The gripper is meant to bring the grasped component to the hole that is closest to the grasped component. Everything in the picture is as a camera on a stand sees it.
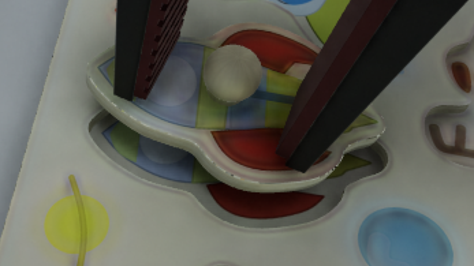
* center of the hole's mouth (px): [235, 137]
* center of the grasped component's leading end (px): [233, 102]
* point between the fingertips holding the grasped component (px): [225, 90]
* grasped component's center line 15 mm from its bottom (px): [251, 63]
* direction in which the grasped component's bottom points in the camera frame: [-0.07, 0.47, 0.88]
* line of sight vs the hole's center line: 35.3 degrees
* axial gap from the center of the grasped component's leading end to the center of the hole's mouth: 6.3 mm
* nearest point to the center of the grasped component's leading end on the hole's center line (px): [238, 122]
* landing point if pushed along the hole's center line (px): [231, 118]
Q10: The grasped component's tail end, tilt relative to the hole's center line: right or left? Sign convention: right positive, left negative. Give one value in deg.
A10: 9.1
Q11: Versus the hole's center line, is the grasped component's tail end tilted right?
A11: yes
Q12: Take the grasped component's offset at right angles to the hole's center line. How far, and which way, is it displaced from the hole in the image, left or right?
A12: 1.8 mm left
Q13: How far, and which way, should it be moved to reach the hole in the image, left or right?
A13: 1.8 mm right
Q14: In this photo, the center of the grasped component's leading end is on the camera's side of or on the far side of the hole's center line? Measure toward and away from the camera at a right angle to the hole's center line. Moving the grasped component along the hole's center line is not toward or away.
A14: far side
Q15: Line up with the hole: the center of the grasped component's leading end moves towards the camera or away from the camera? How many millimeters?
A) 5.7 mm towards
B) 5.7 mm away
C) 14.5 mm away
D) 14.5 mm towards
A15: A
